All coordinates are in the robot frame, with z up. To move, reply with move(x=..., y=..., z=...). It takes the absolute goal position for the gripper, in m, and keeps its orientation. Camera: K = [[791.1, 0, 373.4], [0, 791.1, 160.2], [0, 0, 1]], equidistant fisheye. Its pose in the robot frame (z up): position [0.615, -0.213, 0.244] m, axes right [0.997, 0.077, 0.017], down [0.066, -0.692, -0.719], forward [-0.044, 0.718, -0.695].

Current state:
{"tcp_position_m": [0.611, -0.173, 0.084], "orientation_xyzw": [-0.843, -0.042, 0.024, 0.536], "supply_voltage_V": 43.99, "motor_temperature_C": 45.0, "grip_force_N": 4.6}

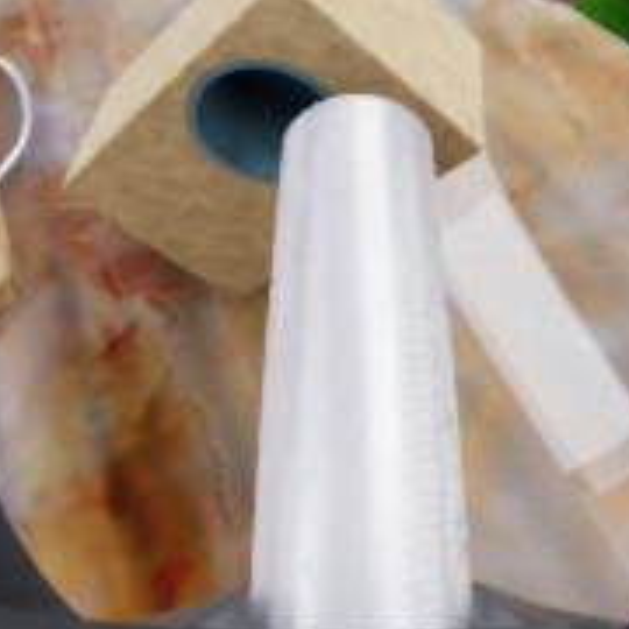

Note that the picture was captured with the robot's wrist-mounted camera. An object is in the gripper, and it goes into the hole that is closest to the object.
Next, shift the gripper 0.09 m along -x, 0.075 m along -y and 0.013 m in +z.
move(x=0.521, y=-0.248, z=0.097)
